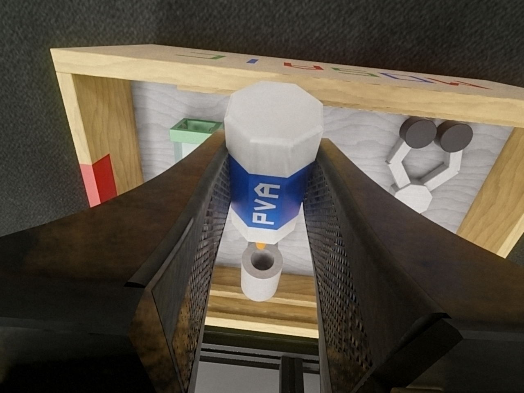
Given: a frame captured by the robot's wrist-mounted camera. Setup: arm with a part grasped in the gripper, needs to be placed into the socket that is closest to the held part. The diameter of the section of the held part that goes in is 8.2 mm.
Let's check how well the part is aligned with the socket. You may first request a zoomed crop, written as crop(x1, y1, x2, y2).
crop(200, 190, 300, 290)
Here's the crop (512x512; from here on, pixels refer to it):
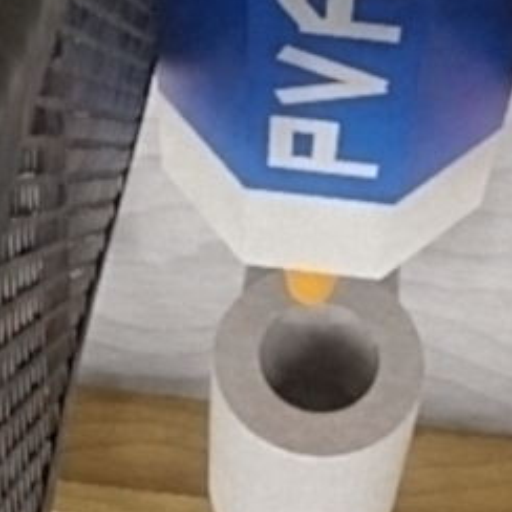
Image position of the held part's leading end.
[310, 284]
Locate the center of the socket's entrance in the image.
[319, 356]
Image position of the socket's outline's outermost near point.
[312, 413]
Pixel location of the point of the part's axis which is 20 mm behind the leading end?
[322, 176]
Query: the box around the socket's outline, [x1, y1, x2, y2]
[258, 302, 380, 413]
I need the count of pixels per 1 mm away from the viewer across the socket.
9.2
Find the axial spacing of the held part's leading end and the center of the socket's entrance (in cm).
1.2
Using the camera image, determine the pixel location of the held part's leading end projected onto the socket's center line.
[327, 296]
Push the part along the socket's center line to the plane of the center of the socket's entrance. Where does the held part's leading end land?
[303, 344]
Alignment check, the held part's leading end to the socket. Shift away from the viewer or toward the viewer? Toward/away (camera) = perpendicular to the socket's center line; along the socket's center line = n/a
toward
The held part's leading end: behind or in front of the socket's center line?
behind
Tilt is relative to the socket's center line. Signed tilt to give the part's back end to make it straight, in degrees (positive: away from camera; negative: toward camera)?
+5°
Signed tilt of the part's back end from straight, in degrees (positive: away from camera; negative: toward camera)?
-5°
